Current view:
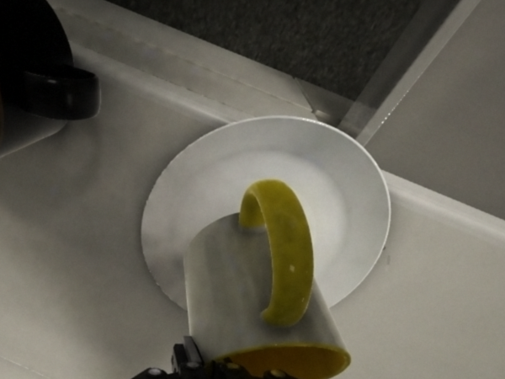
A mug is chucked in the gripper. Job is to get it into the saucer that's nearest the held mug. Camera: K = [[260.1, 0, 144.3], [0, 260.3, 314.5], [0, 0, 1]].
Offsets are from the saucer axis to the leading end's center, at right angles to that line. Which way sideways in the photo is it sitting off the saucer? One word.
left
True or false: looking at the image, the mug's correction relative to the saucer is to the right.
True
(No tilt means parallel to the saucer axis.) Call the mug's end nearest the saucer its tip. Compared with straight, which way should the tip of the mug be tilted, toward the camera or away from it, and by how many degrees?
Away from the camera, 15°
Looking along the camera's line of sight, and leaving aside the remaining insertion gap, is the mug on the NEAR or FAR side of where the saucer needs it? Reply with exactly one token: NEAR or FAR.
NEAR
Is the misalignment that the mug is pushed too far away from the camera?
No
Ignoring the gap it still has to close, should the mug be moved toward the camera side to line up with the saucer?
No
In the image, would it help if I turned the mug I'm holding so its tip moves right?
Yes
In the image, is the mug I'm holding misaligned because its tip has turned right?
No
